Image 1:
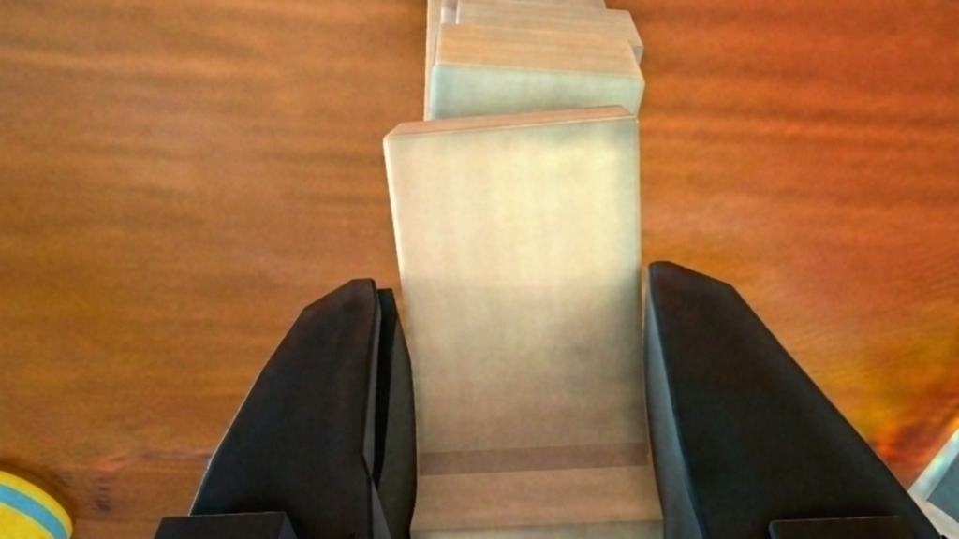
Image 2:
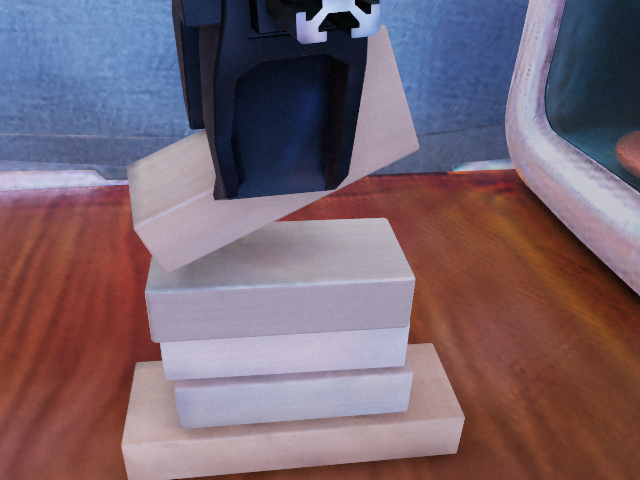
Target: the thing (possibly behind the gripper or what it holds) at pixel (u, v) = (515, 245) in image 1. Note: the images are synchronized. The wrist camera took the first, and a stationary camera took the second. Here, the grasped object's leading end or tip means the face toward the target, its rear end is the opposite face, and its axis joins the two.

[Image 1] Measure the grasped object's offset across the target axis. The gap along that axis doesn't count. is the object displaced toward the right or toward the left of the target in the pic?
toward the right
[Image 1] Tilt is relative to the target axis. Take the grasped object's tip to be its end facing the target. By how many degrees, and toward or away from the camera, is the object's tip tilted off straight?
22 degrees, away from the camera.
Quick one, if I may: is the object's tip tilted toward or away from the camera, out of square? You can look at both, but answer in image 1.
Away
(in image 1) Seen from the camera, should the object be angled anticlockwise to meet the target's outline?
No
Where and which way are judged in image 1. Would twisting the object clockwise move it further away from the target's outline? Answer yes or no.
No
